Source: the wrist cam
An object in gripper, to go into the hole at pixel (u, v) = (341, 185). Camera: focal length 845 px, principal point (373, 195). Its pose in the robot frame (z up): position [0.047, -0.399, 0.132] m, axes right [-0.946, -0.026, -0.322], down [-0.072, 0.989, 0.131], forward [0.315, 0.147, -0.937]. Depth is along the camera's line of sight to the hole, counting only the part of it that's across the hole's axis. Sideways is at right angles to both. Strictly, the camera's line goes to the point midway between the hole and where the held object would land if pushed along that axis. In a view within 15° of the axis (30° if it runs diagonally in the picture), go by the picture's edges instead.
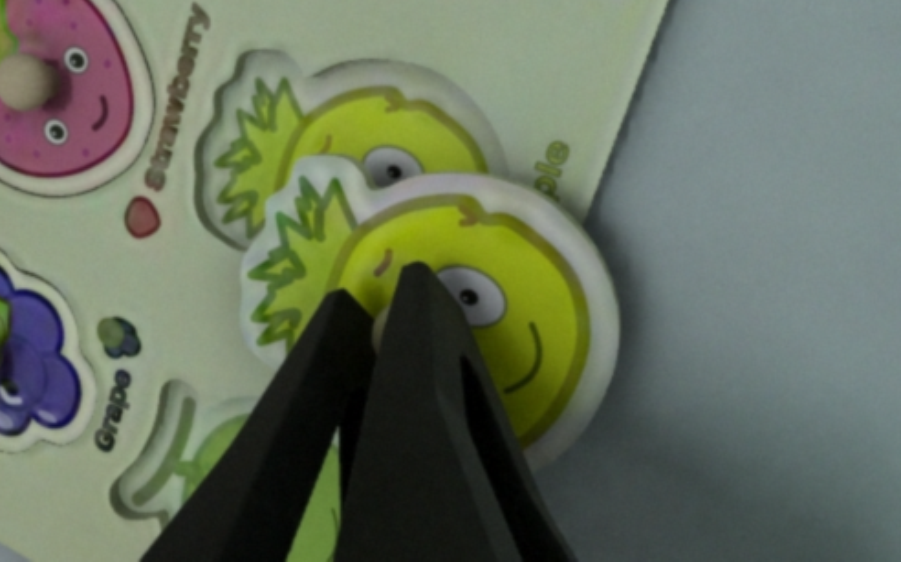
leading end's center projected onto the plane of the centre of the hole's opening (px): (447, 284)
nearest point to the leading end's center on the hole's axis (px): (302, 198)
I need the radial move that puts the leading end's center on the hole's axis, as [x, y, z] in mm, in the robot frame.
[21.8, -17.4, 0.0]
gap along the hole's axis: 19 mm
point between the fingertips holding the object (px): (393, 297)
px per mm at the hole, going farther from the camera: 4.8
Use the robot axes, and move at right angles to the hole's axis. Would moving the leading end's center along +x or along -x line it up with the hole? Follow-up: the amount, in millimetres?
+x, 22 mm
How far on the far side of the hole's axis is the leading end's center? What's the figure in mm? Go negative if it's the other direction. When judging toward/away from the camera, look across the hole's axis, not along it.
-9
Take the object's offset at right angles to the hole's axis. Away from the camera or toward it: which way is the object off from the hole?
toward
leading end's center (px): (420, 309)
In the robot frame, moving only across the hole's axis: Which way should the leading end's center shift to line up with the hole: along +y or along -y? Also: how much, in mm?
-y, 17 mm
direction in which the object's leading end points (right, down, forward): [0.33, -0.14, 0.94]
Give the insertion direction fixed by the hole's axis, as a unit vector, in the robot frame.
[0.00, 0.00, -1.00]
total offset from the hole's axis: 28 mm
